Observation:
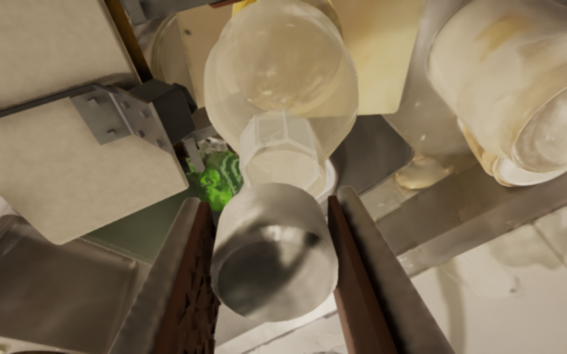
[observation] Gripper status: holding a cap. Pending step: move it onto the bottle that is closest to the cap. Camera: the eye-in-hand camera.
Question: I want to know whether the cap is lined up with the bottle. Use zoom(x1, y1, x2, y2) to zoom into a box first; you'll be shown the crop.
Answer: zoom(80, 50, 370, 340)
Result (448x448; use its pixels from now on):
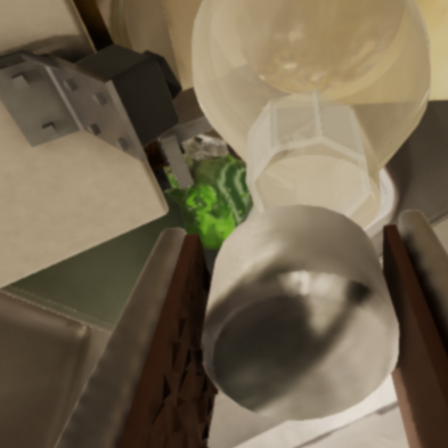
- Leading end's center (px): (297,276)
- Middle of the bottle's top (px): (309,188)
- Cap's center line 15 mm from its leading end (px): (301,336)
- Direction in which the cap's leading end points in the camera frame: [-0.07, -0.48, 0.87]
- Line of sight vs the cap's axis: 38°
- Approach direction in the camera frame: [-0.07, -0.68, 0.73]
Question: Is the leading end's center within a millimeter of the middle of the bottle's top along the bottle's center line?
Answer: No
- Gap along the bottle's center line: 15.2 mm
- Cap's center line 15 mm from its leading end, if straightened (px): (301,351)
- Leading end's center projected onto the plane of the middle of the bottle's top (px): (294,216)
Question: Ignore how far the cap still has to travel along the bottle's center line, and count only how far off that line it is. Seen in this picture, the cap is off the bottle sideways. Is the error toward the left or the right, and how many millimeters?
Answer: Toward the left, 3.3 mm
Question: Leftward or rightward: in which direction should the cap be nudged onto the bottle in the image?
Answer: Rightward
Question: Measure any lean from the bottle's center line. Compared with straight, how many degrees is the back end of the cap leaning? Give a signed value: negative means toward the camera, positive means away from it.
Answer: -14°
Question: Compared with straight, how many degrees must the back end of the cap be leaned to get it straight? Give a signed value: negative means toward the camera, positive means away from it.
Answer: +14°
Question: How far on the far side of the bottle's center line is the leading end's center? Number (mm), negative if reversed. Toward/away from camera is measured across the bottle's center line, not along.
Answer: +7.5
